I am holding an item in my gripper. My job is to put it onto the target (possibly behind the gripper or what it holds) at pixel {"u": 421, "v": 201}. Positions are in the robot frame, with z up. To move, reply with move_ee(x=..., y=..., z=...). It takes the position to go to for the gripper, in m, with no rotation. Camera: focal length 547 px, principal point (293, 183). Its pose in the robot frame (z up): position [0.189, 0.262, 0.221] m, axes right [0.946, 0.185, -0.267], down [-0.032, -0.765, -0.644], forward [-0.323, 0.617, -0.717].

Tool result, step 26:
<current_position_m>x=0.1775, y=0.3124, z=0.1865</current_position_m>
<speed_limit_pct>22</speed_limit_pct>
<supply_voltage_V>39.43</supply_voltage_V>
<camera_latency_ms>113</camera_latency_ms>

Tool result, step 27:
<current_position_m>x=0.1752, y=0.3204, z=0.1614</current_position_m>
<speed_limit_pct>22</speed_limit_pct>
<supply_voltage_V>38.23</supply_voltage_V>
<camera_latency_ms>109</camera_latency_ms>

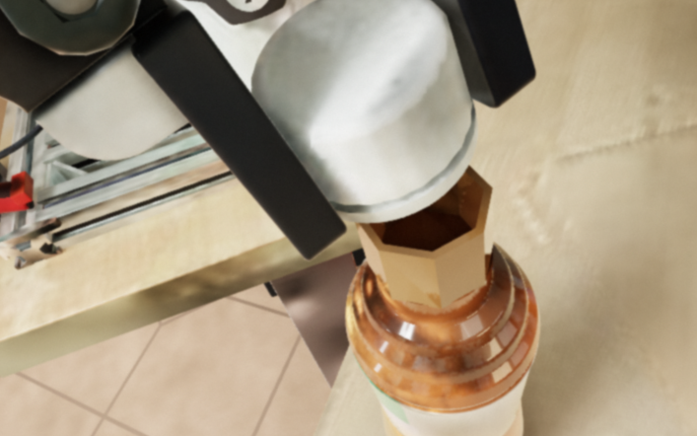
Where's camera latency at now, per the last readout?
109 ms

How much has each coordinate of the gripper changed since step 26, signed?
x=-0.0023, y=0.0080, z=-0.0251
